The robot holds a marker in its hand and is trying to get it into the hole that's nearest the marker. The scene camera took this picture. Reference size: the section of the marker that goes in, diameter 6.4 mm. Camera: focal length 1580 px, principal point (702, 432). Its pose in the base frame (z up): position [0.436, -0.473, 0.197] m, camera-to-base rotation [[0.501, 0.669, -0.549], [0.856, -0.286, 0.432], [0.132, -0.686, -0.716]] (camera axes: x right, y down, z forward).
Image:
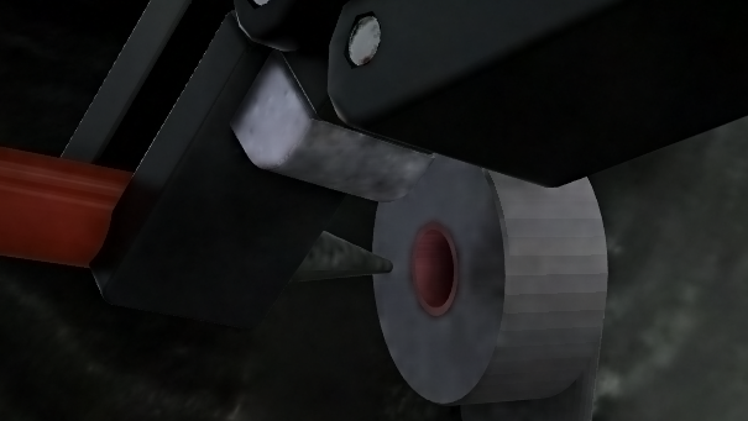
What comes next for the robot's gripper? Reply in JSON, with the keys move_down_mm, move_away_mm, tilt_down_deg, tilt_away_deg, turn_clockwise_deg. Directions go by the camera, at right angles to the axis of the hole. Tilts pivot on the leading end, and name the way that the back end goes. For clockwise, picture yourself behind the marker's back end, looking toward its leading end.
{"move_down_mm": 0.3, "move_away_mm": 1.8, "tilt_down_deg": 9, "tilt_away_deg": 9, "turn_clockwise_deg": 0}
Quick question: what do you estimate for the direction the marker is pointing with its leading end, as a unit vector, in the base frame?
[-0.03, 0.88, -0.48]
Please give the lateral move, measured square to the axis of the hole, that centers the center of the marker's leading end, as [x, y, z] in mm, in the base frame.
[-1.3, -0.4, -1.3]
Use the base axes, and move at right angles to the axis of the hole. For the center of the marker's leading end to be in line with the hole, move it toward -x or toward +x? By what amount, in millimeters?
1.3 mm -x
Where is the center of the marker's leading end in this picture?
(391, 267)
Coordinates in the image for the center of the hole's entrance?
(434, 268)
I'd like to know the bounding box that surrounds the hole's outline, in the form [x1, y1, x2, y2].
[415, 229, 453, 307]
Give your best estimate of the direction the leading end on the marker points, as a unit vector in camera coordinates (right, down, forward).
[0.67, 0.06, 0.74]
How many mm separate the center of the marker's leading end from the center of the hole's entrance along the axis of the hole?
7.6 mm
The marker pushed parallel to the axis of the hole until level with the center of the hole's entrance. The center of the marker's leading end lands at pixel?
(440, 266)
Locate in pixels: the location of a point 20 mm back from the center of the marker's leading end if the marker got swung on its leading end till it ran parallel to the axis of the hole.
(251, 270)
